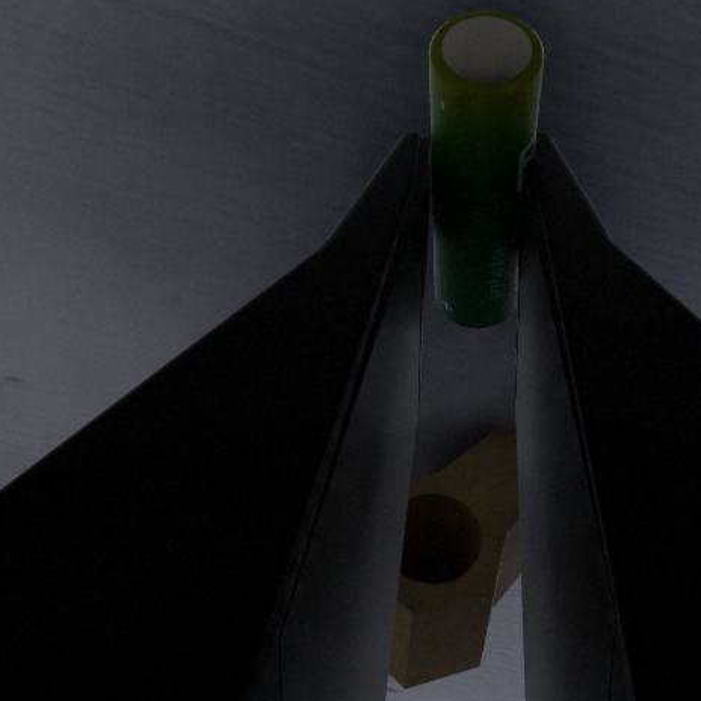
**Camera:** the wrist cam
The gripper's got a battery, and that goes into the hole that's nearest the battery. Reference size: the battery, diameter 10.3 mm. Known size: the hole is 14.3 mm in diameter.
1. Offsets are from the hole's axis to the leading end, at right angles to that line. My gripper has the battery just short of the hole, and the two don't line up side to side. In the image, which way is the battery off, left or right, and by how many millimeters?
Right, 2 mm
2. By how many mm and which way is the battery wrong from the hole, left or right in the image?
2 mm right
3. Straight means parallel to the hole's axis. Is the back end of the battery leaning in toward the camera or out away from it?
toward
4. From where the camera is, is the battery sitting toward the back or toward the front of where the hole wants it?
back
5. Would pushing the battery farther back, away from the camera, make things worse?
Yes
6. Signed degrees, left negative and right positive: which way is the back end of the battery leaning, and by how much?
-2.6°
